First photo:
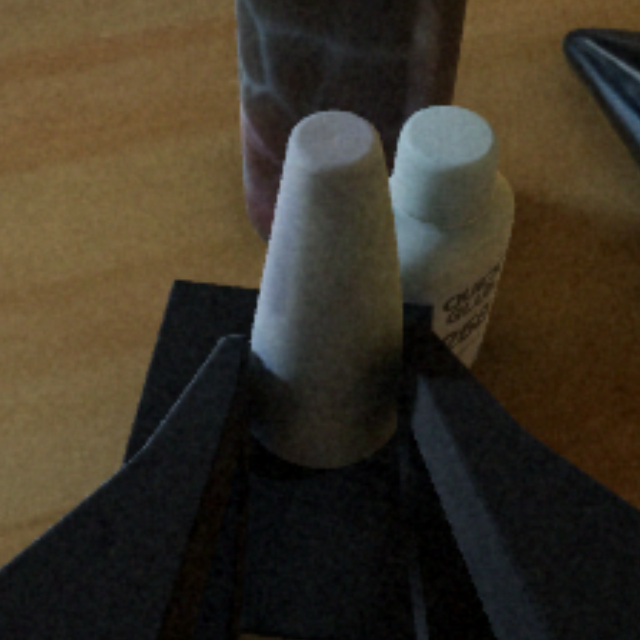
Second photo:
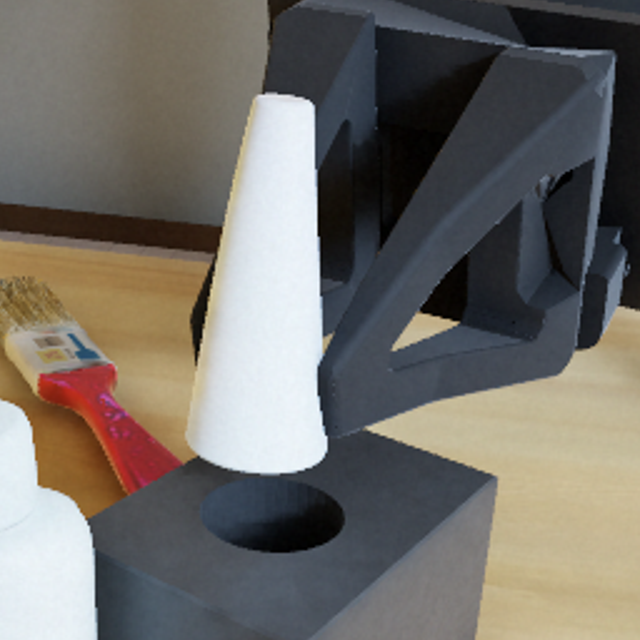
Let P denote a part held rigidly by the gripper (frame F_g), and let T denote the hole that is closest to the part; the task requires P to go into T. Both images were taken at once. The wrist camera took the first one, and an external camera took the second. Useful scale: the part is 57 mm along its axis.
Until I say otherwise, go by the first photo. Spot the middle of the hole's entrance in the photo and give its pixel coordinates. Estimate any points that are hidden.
(287, 417)
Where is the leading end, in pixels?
(322, 402)
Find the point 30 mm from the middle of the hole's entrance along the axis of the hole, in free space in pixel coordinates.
(285, 304)
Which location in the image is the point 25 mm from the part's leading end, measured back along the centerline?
(326, 313)
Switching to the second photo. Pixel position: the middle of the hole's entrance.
(272, 513)
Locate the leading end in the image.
(256, 446)
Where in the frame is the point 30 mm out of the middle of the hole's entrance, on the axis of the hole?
(279, 347)
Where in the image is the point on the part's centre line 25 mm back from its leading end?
(267, 302)
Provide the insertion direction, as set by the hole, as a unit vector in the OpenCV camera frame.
[-0.08, 0.90, 0.43]
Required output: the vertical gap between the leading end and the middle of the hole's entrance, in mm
10 mm
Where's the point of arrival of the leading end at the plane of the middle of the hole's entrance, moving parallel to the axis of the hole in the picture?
(254, 496)
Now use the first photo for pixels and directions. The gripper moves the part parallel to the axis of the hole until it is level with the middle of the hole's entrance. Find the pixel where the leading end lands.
(320, 433)
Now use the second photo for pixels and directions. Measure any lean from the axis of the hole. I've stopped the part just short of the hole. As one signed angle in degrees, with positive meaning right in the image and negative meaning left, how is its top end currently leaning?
2°
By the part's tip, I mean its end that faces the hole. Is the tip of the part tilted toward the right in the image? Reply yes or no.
no
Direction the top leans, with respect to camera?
Away from the camera.
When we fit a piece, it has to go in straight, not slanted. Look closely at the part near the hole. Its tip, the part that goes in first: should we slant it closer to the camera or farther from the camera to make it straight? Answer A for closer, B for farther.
B
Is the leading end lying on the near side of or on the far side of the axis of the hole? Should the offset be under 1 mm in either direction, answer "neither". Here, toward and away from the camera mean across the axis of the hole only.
Far side
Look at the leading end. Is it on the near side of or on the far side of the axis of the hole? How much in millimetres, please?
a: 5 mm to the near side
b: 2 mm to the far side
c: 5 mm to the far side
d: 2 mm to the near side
c
